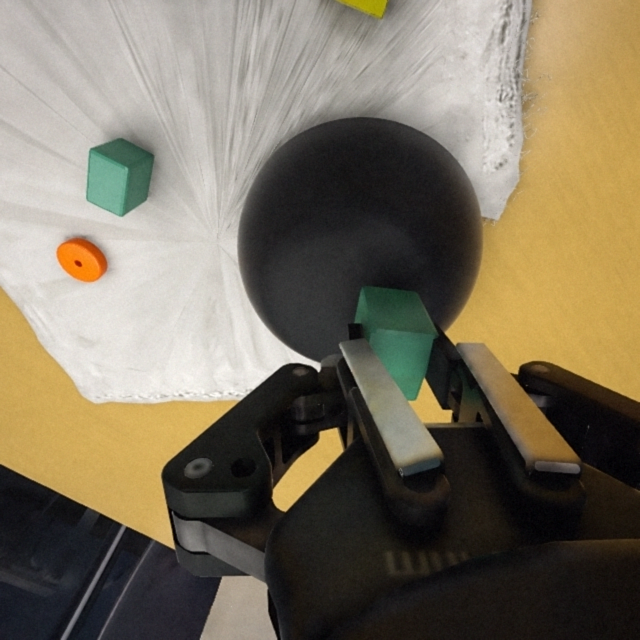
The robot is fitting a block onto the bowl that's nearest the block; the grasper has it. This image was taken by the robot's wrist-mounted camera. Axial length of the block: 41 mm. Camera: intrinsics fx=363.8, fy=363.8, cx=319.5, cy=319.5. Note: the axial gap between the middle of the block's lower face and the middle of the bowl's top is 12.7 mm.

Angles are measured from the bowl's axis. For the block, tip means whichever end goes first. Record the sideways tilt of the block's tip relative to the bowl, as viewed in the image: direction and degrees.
Left, 8°

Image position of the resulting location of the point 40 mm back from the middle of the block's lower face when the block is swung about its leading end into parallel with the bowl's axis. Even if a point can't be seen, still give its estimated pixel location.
(381, 373)

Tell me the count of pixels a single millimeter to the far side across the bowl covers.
1.5

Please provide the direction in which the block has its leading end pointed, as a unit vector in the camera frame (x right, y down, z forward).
[0.00, -0.51, 0.86]

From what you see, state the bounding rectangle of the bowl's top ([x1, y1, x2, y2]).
[269, 228, 432, 365]

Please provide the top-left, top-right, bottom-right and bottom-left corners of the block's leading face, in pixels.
(361, 284), (417, 290), (400, 350), (349, 345)

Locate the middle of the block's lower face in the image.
(381, 319)

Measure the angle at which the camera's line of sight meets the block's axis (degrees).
32°

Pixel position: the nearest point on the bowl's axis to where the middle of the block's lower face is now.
(346, 319)

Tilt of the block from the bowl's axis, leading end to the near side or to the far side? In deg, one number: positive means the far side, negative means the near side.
7

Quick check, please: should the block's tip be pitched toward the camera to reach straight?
Yes

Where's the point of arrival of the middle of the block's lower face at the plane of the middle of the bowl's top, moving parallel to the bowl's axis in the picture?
(382, 305)

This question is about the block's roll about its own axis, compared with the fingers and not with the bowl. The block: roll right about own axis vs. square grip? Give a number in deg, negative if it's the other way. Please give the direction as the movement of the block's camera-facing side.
8

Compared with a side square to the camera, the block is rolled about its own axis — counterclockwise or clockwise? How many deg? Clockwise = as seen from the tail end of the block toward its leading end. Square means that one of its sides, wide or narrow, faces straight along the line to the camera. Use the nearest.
clockwise, 25°

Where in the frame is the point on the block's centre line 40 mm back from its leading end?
(395, 366)

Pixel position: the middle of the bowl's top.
(348, 305)
